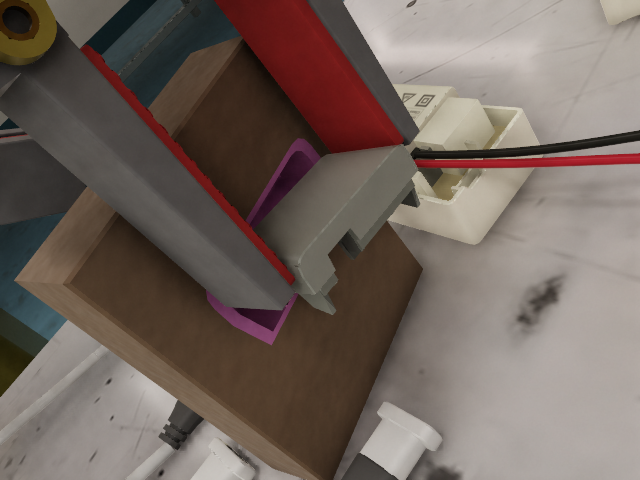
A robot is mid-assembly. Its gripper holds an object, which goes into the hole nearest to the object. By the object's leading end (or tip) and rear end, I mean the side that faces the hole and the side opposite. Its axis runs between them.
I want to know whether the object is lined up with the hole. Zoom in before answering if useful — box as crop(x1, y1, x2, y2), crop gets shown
crop(110, 40, 440, 370)
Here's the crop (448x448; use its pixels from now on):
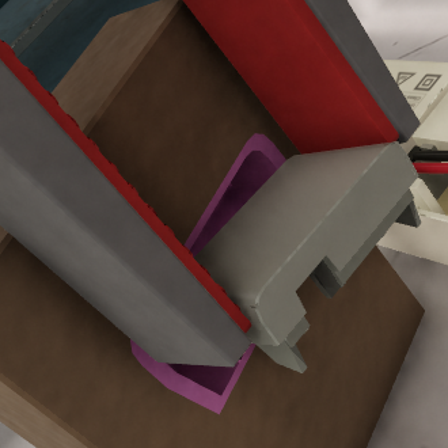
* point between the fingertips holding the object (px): (284, 230)
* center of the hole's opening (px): (235, 271)
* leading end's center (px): (256, 256)
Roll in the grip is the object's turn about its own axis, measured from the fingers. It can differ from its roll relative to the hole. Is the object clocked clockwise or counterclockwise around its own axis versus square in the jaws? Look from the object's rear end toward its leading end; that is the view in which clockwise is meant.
clockwise
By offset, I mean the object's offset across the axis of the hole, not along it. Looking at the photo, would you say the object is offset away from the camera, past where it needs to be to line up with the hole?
No
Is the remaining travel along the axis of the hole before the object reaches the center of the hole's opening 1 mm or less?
no
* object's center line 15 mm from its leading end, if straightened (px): (320, 254)
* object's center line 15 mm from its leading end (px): (313, 256)
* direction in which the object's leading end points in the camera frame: [-0.64, -0.01, 0.77]
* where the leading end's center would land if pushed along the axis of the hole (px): (229, 257)
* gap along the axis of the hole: 6.7 mm
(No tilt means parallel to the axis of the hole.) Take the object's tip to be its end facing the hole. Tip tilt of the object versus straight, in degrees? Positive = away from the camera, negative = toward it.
+7°
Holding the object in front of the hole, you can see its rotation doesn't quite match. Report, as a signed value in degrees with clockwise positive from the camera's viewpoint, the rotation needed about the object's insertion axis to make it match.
-10 degrees
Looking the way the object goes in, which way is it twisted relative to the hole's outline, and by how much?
Clockwise, 10°
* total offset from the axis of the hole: 2.9 mm
